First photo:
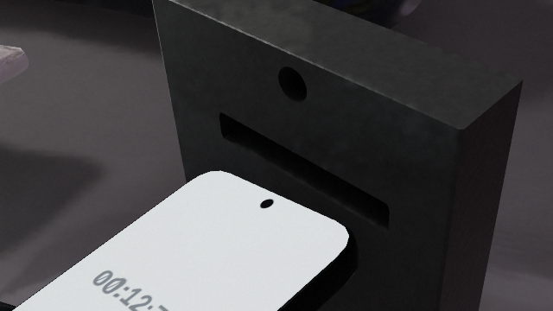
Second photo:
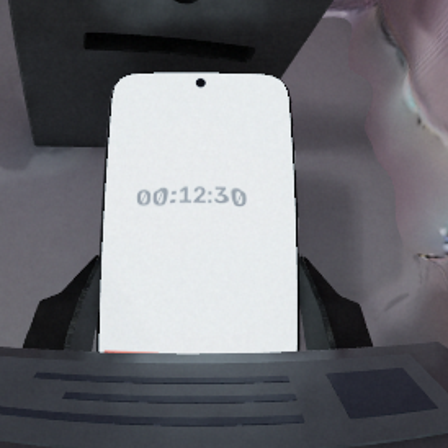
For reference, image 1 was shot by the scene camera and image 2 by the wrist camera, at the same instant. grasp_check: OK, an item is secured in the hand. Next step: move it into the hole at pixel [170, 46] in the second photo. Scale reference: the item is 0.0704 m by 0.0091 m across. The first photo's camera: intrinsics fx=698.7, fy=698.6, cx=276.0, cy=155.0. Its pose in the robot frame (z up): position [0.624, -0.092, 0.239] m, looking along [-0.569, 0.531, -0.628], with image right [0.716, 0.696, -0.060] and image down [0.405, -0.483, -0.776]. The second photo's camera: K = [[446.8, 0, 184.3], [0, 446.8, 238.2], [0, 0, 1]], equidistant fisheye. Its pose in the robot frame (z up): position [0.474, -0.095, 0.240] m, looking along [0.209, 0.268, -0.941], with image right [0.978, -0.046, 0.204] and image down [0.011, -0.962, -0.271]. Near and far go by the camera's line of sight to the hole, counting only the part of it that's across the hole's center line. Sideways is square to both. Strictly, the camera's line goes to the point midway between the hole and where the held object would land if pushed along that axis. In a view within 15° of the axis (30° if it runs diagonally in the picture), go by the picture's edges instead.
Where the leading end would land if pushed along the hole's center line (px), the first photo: [323, 176]
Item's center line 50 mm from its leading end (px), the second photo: [199, 195]
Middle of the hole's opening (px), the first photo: [296, 167]
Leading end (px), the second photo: [200, 75]
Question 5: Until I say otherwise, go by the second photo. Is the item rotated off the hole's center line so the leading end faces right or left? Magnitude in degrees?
Right, 4 degrees
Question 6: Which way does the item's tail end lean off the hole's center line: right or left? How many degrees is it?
Left, 4 degrees
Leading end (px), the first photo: [286, 204]
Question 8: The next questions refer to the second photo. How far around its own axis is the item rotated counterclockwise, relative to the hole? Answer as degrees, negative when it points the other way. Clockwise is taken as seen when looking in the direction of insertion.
+14
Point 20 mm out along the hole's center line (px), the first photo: [251, 200]
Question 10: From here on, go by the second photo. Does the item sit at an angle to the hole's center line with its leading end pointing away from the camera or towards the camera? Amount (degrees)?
Towards, 5 degrees
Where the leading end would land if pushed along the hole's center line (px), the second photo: [198, 45]
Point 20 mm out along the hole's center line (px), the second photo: [172, 84]
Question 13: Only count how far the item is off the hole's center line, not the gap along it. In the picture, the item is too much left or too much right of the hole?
Too much right
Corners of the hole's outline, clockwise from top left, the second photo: [83, 31], [257, 47], [248, 63], [82, 49]
